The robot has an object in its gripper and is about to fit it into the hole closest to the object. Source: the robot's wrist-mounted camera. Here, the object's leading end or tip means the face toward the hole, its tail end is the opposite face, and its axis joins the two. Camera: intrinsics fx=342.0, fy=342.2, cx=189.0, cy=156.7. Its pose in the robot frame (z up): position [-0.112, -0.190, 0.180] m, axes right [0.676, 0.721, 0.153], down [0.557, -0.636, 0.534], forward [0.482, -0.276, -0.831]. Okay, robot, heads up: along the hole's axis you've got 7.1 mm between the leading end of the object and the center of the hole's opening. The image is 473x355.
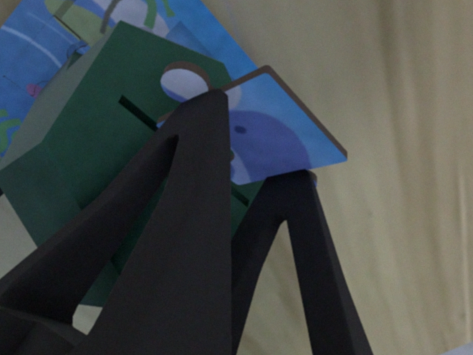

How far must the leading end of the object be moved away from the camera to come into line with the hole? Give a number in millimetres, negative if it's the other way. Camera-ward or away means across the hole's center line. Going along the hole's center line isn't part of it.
3
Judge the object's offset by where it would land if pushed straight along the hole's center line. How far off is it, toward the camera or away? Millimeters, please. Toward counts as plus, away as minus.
+3 mm
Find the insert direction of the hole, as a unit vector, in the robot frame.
[0.00, -0.83, -0.55]
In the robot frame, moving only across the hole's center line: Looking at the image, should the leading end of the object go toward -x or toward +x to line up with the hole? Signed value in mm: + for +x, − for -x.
2
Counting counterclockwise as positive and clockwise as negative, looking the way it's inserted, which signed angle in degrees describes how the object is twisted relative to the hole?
4.4°
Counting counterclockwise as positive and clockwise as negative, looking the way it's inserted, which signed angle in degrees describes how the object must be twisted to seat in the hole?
-4.4°
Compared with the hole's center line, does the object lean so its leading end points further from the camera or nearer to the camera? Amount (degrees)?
Further, 0.2°
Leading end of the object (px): (201, 154)
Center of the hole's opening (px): (192, 158)
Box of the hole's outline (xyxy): [117, 94, 249, 207]
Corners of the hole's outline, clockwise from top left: (122, 94), (249, 200), (247, 207), (117, 102)
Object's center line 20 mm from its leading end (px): (250, 138)
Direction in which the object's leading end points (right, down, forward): [-0.69, 0.23, 0.69]
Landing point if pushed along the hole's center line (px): (186, 159)
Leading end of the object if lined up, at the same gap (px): (207, 153)
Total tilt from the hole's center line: 0.4°
